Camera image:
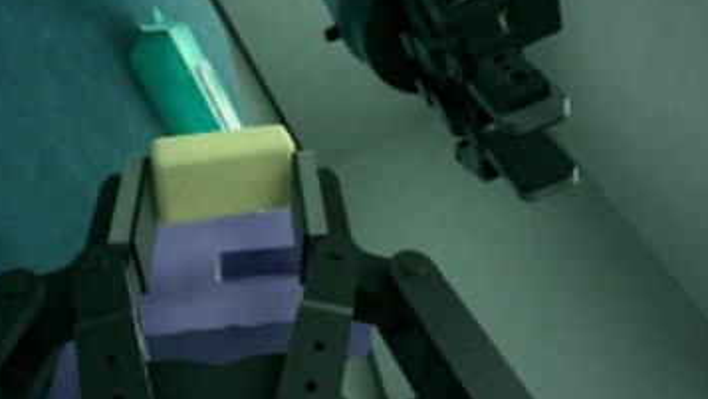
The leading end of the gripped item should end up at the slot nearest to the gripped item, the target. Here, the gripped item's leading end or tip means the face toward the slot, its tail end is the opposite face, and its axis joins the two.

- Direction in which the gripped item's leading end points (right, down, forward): [-0.02, 0.82, 0.57]
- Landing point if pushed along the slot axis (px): (233, 285)
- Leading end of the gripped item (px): (225, 206)
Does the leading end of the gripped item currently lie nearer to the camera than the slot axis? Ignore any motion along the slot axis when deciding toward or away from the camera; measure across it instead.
Yes
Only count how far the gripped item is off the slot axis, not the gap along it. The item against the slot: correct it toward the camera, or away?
away
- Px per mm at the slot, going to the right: 2.6
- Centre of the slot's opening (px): (275, 262)
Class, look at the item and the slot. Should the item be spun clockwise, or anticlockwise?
clockwise
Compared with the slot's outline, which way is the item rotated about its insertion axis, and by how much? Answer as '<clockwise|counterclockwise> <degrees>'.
counterclockwise 9.7
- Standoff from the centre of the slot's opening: 36 mm
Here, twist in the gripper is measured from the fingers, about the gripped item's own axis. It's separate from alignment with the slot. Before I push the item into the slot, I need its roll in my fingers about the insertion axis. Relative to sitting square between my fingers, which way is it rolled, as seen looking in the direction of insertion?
Counterclockwise
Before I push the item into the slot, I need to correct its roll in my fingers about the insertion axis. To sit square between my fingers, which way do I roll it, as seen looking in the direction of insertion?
Clockwise
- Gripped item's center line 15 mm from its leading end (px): (222, 167)
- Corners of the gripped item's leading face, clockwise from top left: (158, 204), (281, 186), (293, 208), (161, 229)
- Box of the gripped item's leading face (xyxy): [158, 186, 293, 229]
